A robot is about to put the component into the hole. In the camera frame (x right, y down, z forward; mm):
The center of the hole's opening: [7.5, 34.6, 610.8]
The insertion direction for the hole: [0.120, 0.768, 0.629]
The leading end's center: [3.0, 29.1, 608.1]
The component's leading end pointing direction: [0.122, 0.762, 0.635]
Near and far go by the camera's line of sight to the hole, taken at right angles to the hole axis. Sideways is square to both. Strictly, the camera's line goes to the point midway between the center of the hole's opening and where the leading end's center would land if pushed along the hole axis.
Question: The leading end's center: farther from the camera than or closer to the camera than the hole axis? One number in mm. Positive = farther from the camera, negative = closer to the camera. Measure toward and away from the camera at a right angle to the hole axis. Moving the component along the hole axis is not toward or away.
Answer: 2

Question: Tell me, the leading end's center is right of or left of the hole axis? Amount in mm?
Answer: Left, 4 mm

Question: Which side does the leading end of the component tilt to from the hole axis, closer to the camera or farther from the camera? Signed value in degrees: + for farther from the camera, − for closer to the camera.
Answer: 0

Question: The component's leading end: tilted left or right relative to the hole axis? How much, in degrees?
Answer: 0 deg
